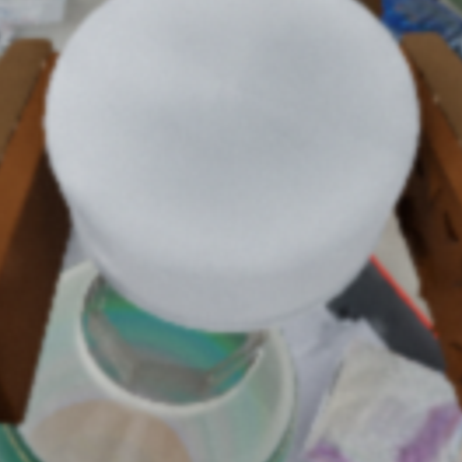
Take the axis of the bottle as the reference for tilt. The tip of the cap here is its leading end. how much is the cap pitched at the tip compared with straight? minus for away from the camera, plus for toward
-13.8°
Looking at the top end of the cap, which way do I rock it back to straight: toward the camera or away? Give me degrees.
Away from the camera, 13.8°
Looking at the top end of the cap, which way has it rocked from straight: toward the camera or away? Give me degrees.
Toward the camera, 13.8°
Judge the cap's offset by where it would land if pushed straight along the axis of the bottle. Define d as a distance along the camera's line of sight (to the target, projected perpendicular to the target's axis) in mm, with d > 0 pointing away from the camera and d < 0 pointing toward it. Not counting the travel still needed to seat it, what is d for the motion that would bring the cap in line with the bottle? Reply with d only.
1.7
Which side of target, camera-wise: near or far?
Near.
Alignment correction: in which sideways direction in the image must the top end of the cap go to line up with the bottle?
Right
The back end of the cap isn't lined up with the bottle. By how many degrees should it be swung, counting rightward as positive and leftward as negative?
+7.8°
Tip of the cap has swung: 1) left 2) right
2
